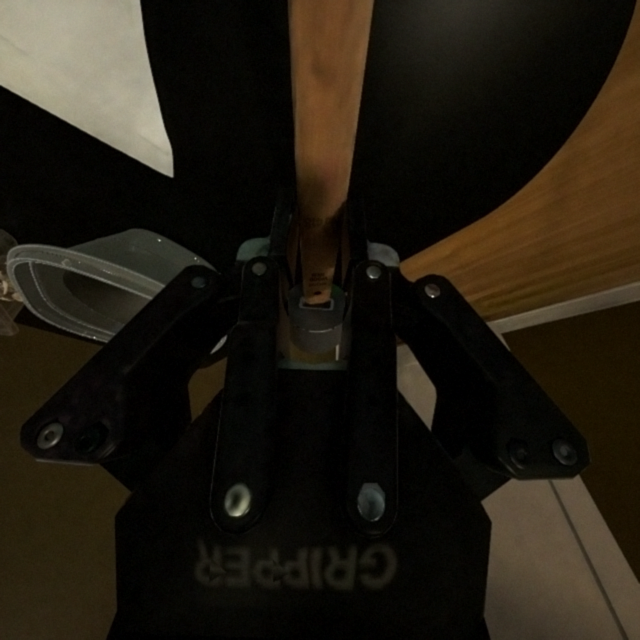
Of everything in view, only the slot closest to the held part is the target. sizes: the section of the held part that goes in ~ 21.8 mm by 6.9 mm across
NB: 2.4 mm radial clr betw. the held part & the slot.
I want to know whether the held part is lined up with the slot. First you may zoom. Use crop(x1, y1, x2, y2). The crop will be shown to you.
crop(270, 200, 410, 340)
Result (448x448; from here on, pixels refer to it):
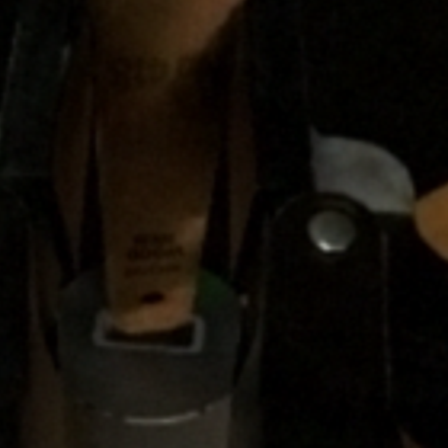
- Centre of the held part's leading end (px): (149, 322)
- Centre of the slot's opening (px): (149, 330)
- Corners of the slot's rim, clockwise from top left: (106, 311), (195, 318), (194, 349), (101, 342)
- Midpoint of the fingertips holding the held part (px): (163, 32)
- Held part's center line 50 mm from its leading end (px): (154, 221)
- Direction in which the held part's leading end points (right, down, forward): [-0.04, 0.33, 0.94]
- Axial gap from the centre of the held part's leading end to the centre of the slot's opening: 3.5 mm
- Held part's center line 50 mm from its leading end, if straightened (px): (154, 174)
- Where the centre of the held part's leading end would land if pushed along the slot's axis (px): (149, 330)
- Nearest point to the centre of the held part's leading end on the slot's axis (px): (149, 322)
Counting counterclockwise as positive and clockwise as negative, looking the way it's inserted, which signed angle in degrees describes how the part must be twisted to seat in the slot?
-12.0°
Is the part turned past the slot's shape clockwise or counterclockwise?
counterclockwise
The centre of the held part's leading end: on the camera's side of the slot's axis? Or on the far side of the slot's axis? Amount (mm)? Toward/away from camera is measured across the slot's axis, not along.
0.0 mm
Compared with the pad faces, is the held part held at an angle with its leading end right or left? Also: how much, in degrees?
Left, 0.6°
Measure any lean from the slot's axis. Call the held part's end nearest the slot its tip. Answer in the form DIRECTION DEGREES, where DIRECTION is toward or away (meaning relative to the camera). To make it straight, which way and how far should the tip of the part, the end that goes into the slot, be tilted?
toward 15.2
